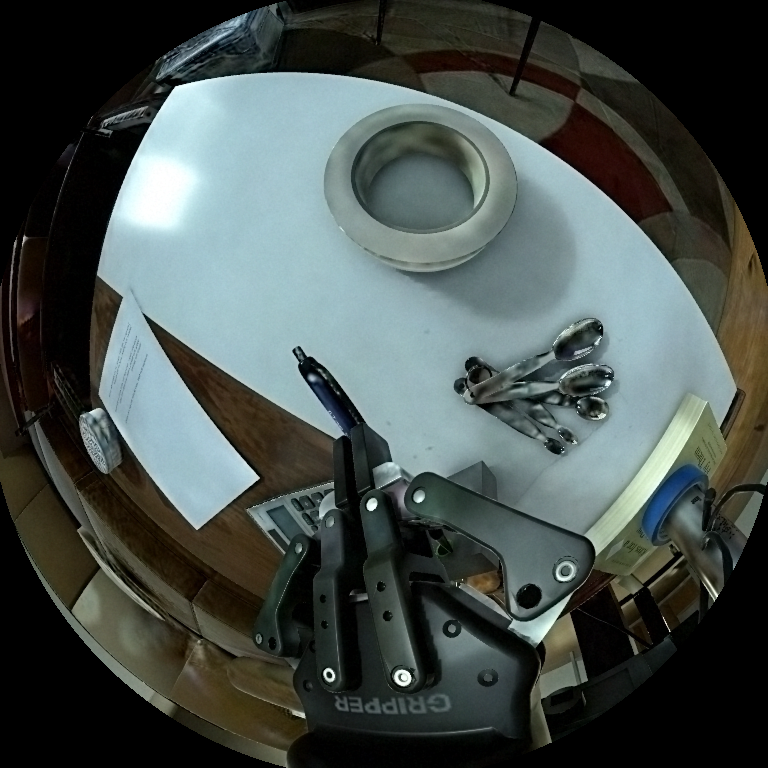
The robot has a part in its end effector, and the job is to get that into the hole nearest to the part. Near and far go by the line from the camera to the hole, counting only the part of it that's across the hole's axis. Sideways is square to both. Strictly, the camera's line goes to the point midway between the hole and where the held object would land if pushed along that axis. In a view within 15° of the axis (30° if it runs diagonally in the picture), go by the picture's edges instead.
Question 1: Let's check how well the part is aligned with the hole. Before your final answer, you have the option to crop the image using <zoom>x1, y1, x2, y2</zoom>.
<zoom>400, 510, 500, 610</zoom>
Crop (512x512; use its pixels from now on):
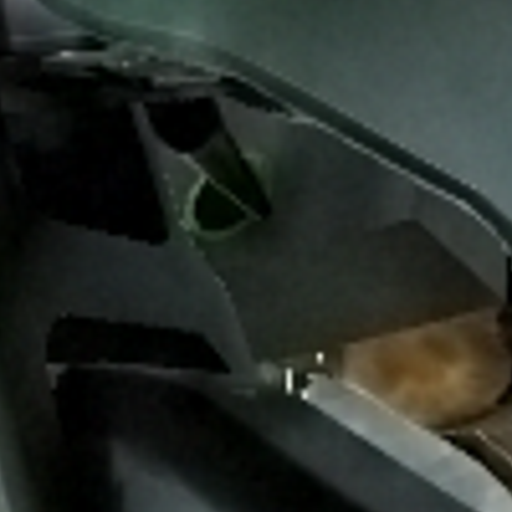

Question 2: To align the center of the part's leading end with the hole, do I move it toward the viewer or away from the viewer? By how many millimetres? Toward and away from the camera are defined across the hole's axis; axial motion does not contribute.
8 mm away

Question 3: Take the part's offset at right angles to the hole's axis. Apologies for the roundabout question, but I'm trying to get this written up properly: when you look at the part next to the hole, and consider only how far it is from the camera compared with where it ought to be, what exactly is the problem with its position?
It's too close to the camera

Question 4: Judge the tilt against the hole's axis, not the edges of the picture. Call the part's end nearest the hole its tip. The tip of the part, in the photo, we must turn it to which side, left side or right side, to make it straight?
right

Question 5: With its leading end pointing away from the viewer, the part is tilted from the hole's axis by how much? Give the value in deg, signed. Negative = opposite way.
-3

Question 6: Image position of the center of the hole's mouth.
(228, 195)

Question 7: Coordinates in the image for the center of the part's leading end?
(267, 215)

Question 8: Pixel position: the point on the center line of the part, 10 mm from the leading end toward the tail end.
(225, 166)

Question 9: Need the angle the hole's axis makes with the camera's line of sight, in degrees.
48

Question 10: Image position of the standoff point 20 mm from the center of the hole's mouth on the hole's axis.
(132, 110)

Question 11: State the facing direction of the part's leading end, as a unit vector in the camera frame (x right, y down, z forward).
[0.58, 0.81, 0.05]

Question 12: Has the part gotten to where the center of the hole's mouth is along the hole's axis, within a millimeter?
yes

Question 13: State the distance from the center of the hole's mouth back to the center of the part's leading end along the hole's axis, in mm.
0

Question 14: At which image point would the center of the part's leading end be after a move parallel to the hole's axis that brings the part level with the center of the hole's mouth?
(268, 216)

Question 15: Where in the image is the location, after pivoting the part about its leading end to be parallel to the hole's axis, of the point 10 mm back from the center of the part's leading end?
(220, 175)

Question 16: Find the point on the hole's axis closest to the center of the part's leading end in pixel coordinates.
(228, 194)
